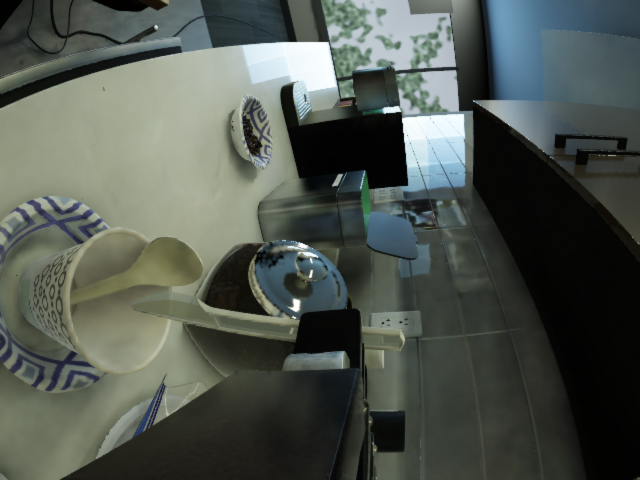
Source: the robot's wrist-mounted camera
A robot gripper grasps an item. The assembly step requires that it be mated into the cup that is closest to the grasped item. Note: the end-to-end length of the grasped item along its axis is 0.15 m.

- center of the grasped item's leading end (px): (130, 305)
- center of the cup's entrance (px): (127, 302)
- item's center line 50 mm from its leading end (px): (188, 319)
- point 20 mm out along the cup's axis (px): (149, 303)
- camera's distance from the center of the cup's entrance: 19.7 cm
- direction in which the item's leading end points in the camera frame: [-0.94, 0.00, 0.35]
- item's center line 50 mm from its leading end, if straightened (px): (195, 309)
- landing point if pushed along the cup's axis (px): (127, 305)
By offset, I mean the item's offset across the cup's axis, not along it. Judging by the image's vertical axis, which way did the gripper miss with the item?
Down
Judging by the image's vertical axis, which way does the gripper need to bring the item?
Up
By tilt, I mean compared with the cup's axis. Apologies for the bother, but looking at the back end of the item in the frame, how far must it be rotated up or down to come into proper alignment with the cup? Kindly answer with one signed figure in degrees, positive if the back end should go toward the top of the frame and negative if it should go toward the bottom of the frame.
+5°
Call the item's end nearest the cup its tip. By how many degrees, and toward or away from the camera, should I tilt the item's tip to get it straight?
6 degrees, toward the camera.
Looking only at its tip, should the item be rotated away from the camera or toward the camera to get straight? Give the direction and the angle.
Toward the camera, 6°
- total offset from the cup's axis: 2 mm
